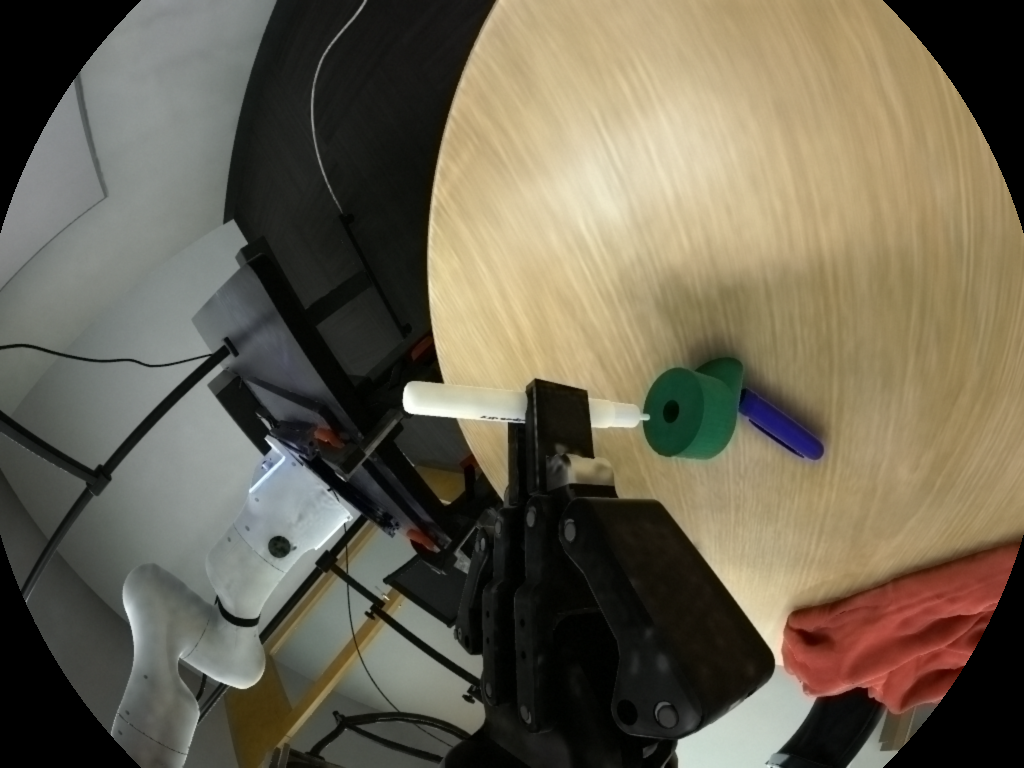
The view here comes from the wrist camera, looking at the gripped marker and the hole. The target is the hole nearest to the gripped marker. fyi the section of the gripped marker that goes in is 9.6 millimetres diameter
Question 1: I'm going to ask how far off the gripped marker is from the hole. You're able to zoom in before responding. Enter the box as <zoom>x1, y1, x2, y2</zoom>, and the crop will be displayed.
<zoom>590, 360, 710, 480</zoom>
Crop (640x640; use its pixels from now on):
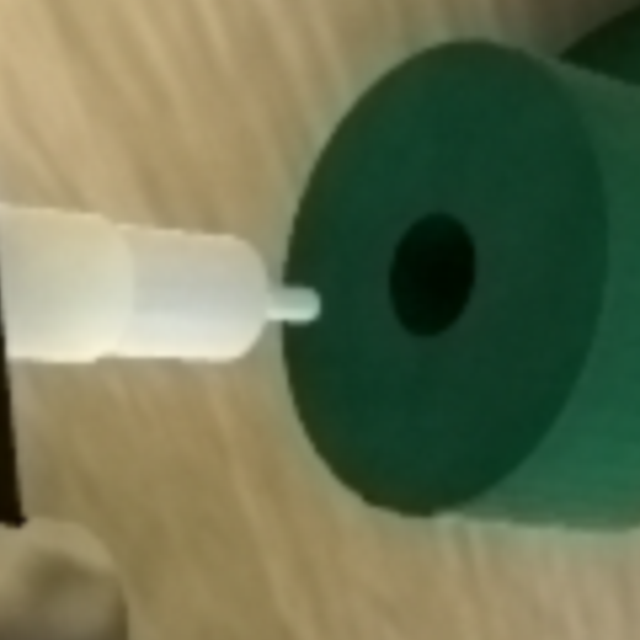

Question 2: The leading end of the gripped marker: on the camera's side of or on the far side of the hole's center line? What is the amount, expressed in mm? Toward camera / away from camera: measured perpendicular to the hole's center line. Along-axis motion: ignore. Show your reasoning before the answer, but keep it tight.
Leading end at (315, 305), hole at (431, 274)
Gap along the axis ≈ 7.1 mm
Pushed straight in, it lands at (377, 317)
Its miss has a component of 45.1 px away from the camera
Scale that way ≈ 8.05 px/mm
Offset = 45.1 / 8.05 = 5.6 mm
Answer: 5.6 mm to the far side

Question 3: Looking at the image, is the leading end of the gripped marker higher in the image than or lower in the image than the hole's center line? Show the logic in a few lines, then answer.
Leading end at (315, 305), hole at (431, 274)
Gap along the axis ≈ 7.1 mm
Pushed straight in, it lands at (377, 317)
Its miss has a component of 52.5 px down in the image
Scale that way ≈ 12.14 px/mm
Offset = 52.5 / 12.14 = 4.3 mm
Answer: lower

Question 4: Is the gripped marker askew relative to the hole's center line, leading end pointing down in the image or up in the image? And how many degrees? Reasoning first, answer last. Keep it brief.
Leading end at (315, 305)
20 mm back along its center line: (136, 292)
If it were straight, that would be at (122, 268)
The difference has a component of 20.0 px down in the image
At about 13.19 px/mm, that's 20.0 / 13.19 = 1.5 mm
Its rear end leans asin(1.5 / 20) = 4° that way, so its leading end points up in the image
Answer: 4° up

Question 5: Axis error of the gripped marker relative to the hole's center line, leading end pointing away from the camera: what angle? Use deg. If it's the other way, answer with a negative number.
7

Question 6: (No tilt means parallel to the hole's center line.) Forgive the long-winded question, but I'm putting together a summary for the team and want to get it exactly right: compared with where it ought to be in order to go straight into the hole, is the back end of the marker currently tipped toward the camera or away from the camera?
Toward
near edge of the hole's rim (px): (474, 282)
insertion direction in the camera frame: [0.93, 0.19, 0.32]
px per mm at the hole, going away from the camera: 8.3
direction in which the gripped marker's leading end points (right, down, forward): [0.90, 0.10, 0.43]
